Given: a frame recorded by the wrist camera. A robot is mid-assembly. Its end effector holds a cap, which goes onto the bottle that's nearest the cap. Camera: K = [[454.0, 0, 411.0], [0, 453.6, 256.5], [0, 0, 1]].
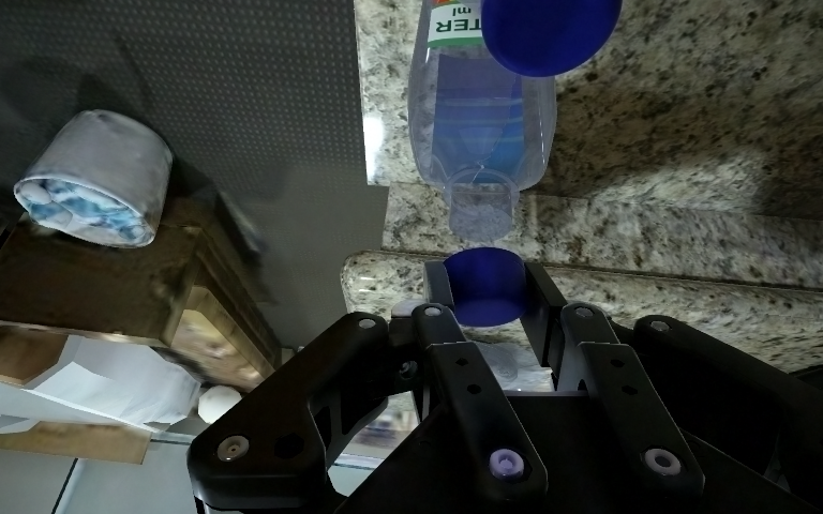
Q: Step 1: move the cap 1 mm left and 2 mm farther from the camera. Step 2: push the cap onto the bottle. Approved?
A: No. Tilt the cap's rear end 5° left, pivoting on its leading end. Then make that move, and slide it straight on.

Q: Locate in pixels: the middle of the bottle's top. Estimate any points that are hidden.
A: (480, 224)

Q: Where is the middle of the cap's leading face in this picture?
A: (481, 268)

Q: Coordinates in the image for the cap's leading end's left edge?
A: (439, 270)

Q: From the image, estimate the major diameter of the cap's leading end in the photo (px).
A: 84 px

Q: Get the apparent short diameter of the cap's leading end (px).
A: 41 px

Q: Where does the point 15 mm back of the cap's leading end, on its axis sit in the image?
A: (484, 305)

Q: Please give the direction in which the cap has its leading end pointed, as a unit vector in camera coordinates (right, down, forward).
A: [0.00, -0.85, 0.52]

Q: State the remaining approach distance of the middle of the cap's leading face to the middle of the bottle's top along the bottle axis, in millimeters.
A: 21 mm

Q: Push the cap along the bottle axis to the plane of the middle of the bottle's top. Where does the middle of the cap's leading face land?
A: (481, 221)
